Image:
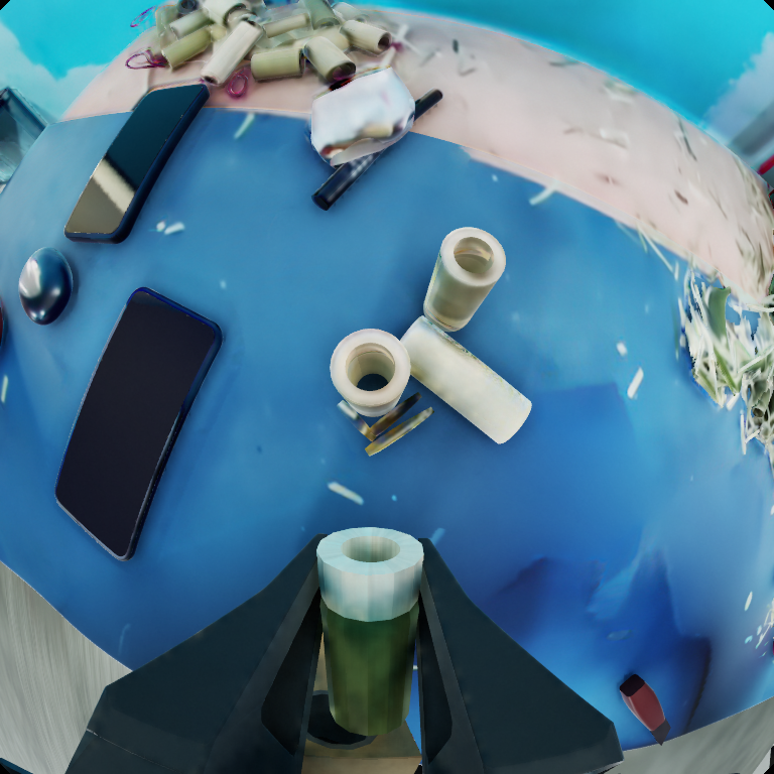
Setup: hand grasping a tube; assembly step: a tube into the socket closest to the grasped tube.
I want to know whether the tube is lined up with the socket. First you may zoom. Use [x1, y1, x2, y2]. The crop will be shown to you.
[160, 404, 530, 774]
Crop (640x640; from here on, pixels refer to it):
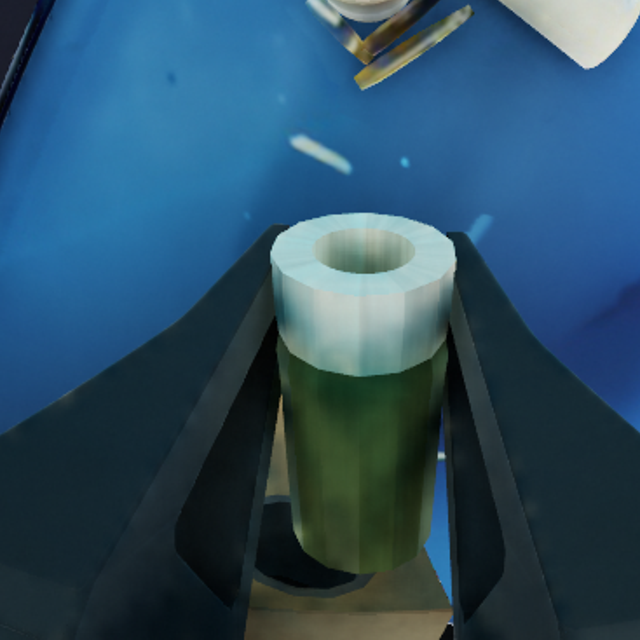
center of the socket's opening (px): (302, 543)
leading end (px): (362, 524)
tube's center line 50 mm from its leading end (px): (361, 327)
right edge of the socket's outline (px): (368, 562)
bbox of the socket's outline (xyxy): [234, 501, 367, 588]
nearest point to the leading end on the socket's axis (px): (315, 502)
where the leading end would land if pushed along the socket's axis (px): (347, 563)
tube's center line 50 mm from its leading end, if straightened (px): (434, 311)
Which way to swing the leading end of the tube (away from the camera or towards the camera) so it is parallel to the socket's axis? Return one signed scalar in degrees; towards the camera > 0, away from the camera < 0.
11.7
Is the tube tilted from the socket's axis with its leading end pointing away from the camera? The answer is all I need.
yes
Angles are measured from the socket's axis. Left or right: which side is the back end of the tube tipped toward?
Left
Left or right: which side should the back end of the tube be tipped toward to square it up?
Right
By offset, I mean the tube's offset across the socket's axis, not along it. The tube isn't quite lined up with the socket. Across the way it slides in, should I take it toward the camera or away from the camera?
away
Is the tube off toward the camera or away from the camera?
toward the camera
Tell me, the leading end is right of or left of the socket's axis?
right
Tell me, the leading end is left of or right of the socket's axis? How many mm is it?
right, 9.8 mm
